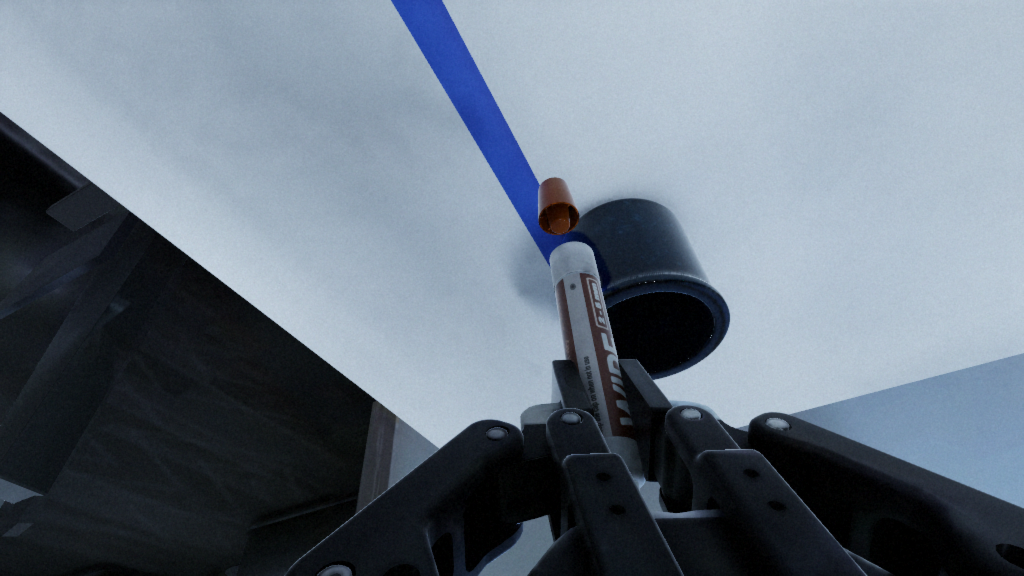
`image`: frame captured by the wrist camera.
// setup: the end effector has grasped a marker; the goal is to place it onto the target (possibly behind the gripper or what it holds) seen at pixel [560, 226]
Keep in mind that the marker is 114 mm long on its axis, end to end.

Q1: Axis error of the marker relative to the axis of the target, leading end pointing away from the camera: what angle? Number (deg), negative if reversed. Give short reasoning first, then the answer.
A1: Leading end at (571, 257)
50 mm back along its center line: (591, 361)
If it were straight, that would be at (591, 357)
The difference has a component of 3.7 px away from the camera
At about 1.76 px/mm, that's 3.7 / 1.76 = 2.1 mm
Its tail end leans asin(2.1 / 50) = 2° that way, so its leading end points towards the camera
Answer: -2
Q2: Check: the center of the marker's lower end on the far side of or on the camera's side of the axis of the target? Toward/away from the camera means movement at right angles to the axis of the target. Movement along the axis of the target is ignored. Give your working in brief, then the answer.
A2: Leading end at (571, 257), target at (560, 226)
Gap along the axis ≈ 25.4 mm
Pushed straight on, it lands at (563, 218)
Its miss has a component of 7.0 px towards the camera
Scale that way ≈ 1.78 px/mm
Offset = 7.0 / 1.78 = 3.9 mm
Answer: Camera's side
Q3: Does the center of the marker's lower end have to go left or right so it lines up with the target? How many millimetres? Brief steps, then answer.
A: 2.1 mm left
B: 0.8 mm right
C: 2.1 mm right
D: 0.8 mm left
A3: Leading end at (571, 257), target at (560, 226)
Gap along the axis ≈ 25.4 mm
Pushed straight on, it lands at (563, 218)
Its miss has a component of 4.8 px right
Scale that way ≈ 2.28 px/mm
Offset = 4.8 / 2.28 = 2.1 mm
Answer: A
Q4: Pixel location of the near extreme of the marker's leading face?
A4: (568, 241)
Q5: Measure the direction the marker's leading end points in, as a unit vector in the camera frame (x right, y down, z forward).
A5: [-0.06, -0.74, 0.67]
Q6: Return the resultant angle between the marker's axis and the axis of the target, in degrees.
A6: 2°
